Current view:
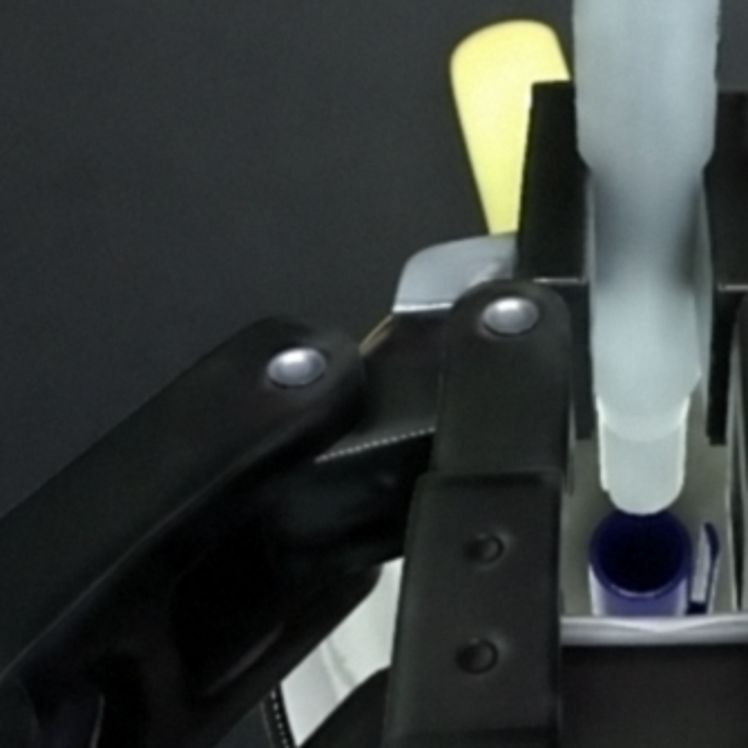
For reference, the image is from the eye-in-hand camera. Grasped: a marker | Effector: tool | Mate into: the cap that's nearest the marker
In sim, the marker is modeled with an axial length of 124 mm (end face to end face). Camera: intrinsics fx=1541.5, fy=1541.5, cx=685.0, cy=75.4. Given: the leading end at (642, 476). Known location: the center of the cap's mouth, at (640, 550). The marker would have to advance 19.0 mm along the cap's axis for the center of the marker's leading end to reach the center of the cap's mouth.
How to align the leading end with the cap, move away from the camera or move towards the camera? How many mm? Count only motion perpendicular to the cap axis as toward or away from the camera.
Towards, 2 mm
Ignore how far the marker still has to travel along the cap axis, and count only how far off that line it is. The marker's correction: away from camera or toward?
Toward the camera.
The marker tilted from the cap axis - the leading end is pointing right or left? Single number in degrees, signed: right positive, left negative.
0
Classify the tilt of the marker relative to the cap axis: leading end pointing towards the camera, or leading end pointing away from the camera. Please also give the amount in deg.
Away, 1 degree
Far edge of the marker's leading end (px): (642, 439)
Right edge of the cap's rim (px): (684, 550)
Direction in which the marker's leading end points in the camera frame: [-0.03, 0.68, 0.73]
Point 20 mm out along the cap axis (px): (640, 484)
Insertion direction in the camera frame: [-0.02, 0.69, 0.72]
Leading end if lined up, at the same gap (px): (640, 488)
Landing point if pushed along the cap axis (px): (642, 538)
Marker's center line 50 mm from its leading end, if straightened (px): (641, 267)
